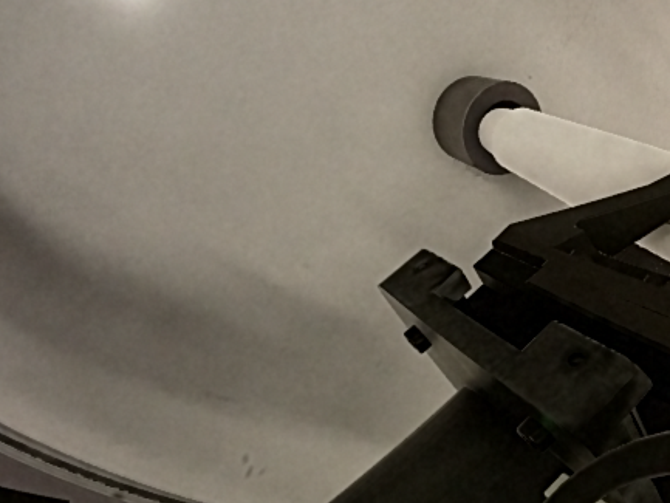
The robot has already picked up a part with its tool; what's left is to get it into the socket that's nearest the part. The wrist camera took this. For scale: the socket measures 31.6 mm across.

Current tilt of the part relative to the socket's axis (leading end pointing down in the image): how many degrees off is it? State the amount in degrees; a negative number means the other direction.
-3
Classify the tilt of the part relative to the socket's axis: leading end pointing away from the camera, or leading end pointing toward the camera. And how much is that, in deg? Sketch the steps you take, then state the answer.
If it were straight, the part would be seen about 33° from end-on
It's seen about 30° from end-on
Its back end leans 33 - 30 = 3° toward the camera, so its leading end points away from the camera
Answer: away, 3°
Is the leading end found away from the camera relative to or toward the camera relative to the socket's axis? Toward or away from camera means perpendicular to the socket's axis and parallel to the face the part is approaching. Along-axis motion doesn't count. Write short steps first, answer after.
Leading end at (498, 130), socket at (504, 128)
Gap along the axis ≈ 3.6 mm
Pushed straight in, it lands at (494, 129)
Its miss has a component of 9.3 px toward the camera
Scale that way ≈ 1.55 px/mm
Offset = 9.3 / 1.55 = 6.0 mm
Answer: toward
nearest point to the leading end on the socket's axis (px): (508, 130)
